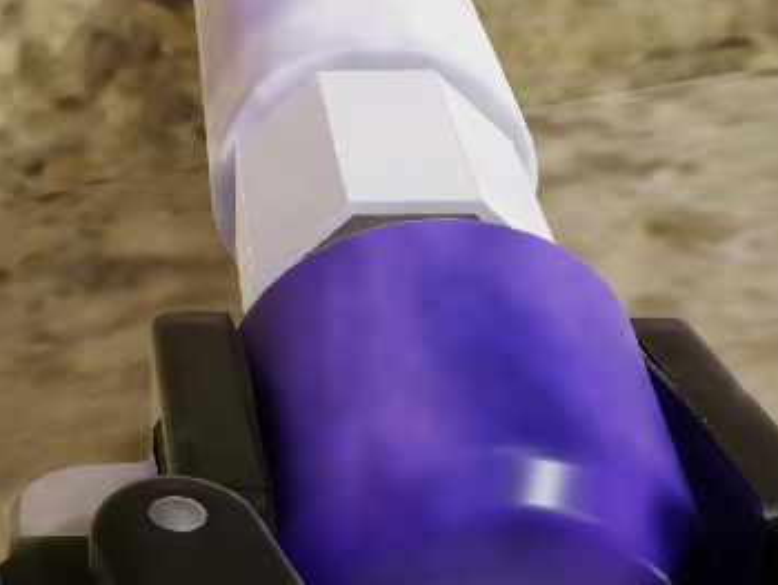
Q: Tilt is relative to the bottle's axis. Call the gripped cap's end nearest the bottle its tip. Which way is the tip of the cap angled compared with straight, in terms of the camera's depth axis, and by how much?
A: Toward the camera, 10°

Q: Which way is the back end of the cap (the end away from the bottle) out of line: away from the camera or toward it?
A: Away from the camera

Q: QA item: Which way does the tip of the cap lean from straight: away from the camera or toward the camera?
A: The tip leans 10° toward the camera.

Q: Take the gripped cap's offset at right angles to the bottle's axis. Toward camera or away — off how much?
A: 1.8 mm toward the camera.
